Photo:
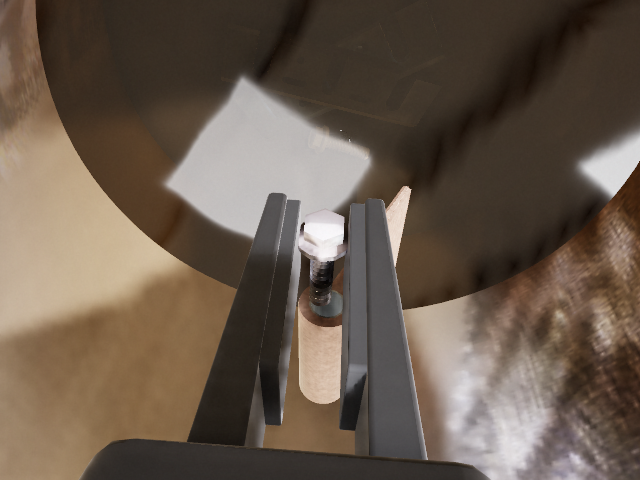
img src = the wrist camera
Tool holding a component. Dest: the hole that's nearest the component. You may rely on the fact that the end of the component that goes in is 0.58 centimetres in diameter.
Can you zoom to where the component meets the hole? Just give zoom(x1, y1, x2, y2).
zoom(230, 160, 390, 320)
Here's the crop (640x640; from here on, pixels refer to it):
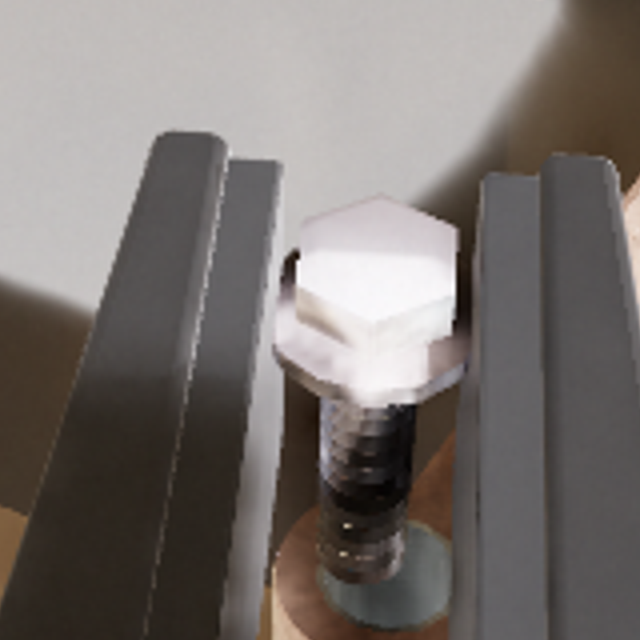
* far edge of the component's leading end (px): (362, 520)
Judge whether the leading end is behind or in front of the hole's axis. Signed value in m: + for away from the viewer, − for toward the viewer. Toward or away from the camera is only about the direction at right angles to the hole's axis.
-0.001
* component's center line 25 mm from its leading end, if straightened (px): (372, 274)
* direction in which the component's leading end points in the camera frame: [-0.03, 0.68, 0.73]
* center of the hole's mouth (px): (390, 573)
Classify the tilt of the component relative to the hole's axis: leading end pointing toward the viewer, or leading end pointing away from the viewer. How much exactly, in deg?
away, 3°
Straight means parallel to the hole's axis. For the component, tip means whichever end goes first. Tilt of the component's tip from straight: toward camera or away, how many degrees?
Away, 3°
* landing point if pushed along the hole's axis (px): (359, 578)
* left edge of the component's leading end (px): (316, 553)
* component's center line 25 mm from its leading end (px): (375, 288)
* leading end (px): (360, 556)
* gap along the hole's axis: 0.002 m
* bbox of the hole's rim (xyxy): [324, 522, 455, 627]
